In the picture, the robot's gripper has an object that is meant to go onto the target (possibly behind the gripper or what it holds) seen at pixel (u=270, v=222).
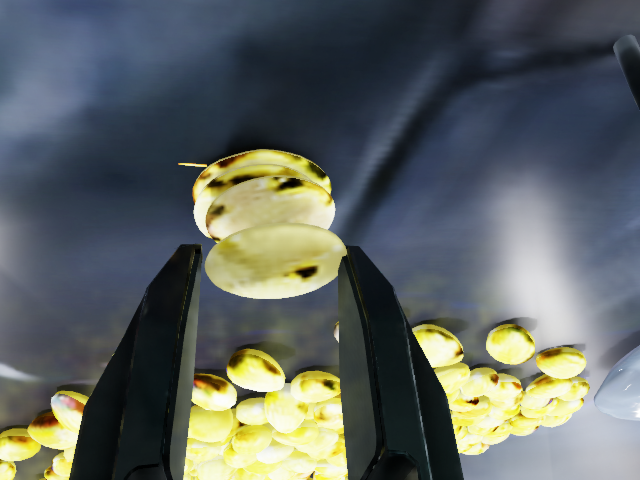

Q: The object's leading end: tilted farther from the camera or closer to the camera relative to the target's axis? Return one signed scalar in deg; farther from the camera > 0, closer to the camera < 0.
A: -1

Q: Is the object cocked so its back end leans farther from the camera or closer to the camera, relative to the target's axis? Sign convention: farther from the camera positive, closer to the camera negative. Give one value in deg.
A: 1

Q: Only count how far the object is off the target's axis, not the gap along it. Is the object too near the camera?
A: Yes

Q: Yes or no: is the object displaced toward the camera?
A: Yes

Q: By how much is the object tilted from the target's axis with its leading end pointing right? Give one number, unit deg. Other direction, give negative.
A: 1

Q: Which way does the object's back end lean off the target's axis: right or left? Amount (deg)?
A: Left, 1 deg
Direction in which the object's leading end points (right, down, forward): [-0.13, -0.85, 0.51]
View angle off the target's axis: 56 deg
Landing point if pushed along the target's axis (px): (270, 206)
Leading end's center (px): (276, 256)
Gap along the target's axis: 14.7 mm
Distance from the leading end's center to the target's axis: 7.3 mm
